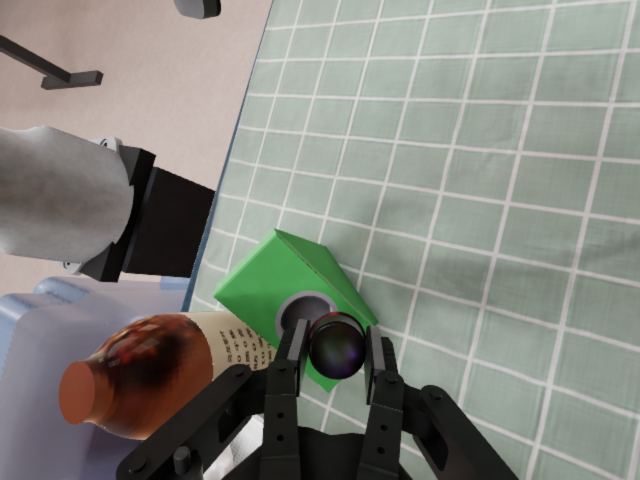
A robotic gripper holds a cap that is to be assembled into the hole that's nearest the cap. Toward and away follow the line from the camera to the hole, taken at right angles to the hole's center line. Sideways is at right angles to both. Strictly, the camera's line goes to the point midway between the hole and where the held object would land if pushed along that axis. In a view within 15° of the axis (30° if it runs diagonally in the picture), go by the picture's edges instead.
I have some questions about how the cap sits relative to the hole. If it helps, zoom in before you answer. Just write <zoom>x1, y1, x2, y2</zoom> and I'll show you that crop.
<zoom>260, 270, 410, 420</zoom>
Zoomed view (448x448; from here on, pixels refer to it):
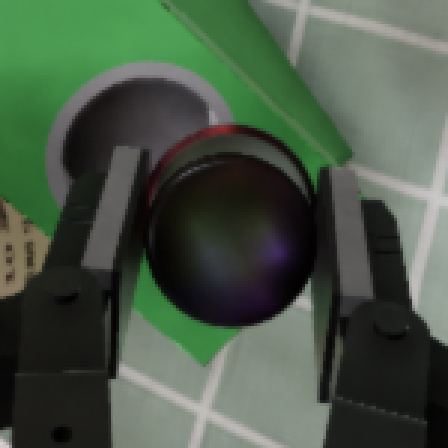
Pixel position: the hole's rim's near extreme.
(110, 85)
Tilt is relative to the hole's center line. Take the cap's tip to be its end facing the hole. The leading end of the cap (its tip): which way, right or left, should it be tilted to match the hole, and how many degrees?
Left, 8°
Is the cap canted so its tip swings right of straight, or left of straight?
Right
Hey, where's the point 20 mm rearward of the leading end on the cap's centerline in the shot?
(230, 241)
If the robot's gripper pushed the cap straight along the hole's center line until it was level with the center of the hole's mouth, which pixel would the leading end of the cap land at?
(199, 152)
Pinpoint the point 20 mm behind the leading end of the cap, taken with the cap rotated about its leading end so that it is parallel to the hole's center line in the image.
(258, 263)
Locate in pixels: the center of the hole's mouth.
(143, 154)
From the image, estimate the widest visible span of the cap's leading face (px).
175 px
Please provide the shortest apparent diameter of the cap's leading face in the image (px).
171 px
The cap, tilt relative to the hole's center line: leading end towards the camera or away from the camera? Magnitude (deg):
Away, 17°
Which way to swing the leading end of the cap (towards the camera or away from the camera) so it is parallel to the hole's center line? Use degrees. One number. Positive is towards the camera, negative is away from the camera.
17
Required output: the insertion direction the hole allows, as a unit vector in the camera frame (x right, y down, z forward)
[-0.20, -0.18, 0.96]
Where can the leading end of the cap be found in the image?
(230, 209)
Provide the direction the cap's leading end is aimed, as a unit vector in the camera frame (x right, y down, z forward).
[0.05, 0.02, 1.00]
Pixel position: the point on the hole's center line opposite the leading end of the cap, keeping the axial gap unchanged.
(166, 212)
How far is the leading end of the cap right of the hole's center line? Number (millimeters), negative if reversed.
11.4
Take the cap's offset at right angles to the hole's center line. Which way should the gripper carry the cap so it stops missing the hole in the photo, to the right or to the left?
It should carry it to the left.
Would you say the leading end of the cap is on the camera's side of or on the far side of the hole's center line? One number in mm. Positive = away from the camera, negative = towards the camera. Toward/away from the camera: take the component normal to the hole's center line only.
5.6
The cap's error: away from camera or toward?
Away from the camera.
